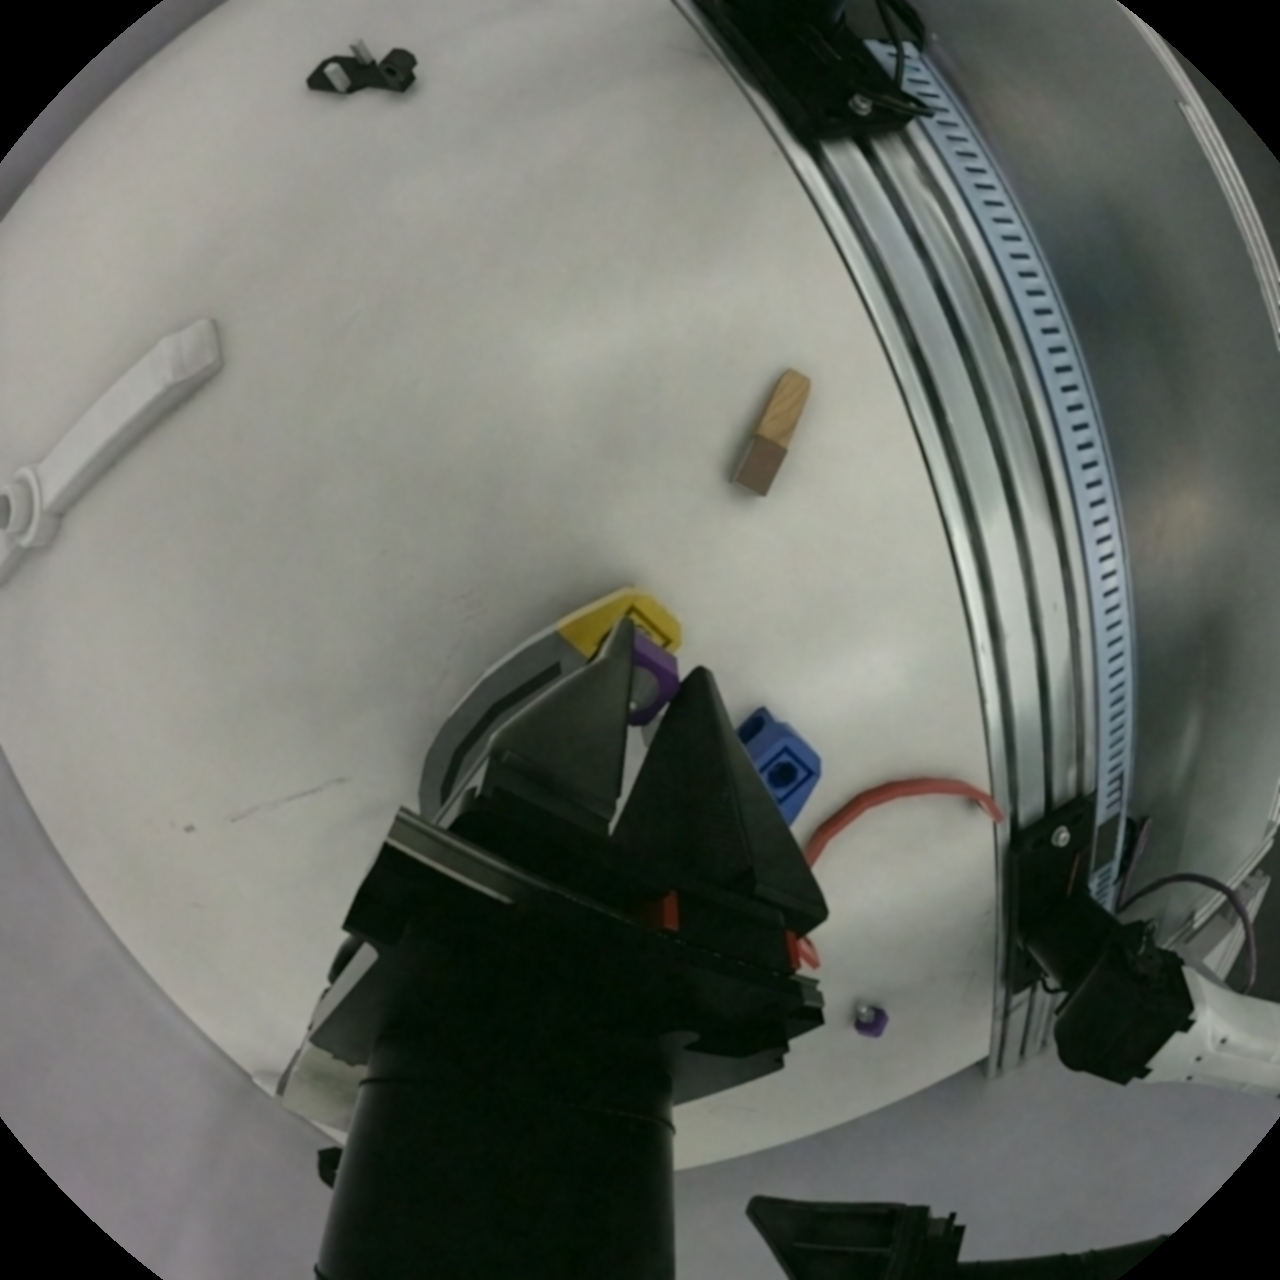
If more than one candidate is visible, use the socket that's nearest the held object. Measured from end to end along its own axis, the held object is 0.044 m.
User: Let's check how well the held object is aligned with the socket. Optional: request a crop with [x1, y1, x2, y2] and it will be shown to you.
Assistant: [580, 550, 730, 700]
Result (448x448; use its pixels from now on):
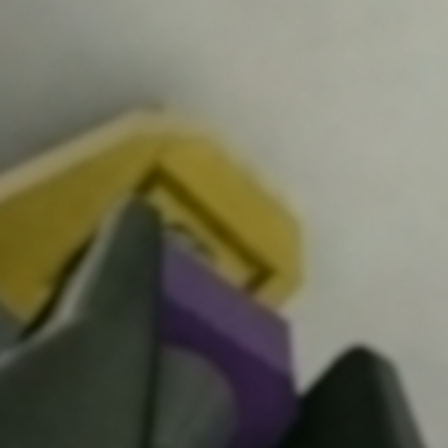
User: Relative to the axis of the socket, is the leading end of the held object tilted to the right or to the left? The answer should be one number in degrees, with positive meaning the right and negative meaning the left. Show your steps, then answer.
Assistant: Leading end at (170, 251)
30 mm back along its center line: (159, 391)
If it were straight, that would be at (184, 331)
The difference has a component of 25.1 px to the left
At about 10.89 px/mm, that's 25.1 / 10.89 = 2.3 mm
Its tail end leans asin(2.3 / 30) = 4° that way, so its leading end points to the right
Answer: 4
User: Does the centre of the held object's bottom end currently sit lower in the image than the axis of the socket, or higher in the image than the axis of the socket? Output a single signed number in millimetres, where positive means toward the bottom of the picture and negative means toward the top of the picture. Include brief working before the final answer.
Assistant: Leading end at (170, 251), socket at (160, 275)
Gap along the axis ≈ 15.2 mm
Pushed straight in, it lands at (165, 219)
Its miss has a component of 55.9 px toward the top of the picture
Scale that way ≈ 8.22 px/mm
Offset = 55.9 / 8.22 = 6.8 mm
Answer: -6.8
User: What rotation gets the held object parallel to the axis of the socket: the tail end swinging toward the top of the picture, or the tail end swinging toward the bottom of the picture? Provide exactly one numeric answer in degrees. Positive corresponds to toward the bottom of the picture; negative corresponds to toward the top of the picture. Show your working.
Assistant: Leading end at (170, 251)
30 mm back along its center line: (159, 391)
If it were straight, that would be at (184, 331)
The difference has a component of 62.1 px toward the bottom of the picture
At about 10.37 px/mm, that's 62.1 / 10.37 = 6.0 mm
Its tail end leans asin(6.0 / 30) = 12° that way, so its leading end points toward the top of the picture
Answer: -12
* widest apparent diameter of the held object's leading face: 57 px
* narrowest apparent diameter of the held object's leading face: 51 px
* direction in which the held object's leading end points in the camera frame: [0.03, -0.44, 0.90]
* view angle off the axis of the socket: 15 degrees
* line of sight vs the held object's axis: 26 degrees
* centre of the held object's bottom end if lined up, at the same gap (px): (165, 311)
